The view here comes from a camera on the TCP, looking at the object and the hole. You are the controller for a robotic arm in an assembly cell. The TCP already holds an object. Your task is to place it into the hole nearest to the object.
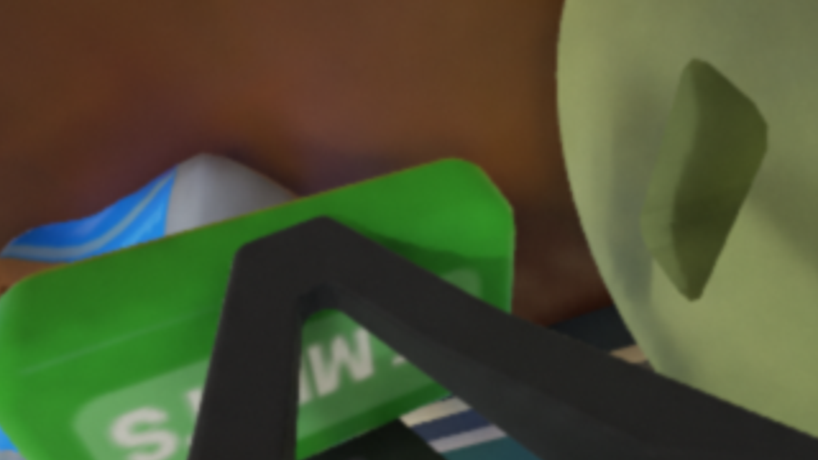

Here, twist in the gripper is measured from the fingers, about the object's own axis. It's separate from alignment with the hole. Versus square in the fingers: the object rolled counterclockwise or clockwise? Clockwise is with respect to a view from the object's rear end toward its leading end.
Counterclockwise
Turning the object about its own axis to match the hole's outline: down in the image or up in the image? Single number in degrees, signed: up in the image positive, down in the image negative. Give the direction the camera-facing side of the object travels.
-7.3
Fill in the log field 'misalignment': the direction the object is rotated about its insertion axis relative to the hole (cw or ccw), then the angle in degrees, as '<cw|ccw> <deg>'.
ccw 7.3
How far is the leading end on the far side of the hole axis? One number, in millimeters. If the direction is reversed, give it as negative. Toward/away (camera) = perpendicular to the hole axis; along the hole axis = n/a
20.8
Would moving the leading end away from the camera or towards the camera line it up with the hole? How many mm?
Towards, 20.8 mm
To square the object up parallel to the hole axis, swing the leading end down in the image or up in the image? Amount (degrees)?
Down, 2.2 deg
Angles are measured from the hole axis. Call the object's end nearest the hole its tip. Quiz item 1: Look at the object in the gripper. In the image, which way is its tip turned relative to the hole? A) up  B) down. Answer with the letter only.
A
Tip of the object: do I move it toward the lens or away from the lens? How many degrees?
Toward the lens, 4.9°
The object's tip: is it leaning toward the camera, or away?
away
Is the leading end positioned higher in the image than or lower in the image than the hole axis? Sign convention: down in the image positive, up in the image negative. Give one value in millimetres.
2.5
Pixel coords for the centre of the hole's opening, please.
(691, 189)
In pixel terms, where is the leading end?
(497, 263)
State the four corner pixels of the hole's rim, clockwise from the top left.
(689, 45), (778, 124), (693, 312), (635, 232)
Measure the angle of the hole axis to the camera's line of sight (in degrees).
56.9 deg
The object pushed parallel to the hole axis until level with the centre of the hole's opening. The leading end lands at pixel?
(644, 217)
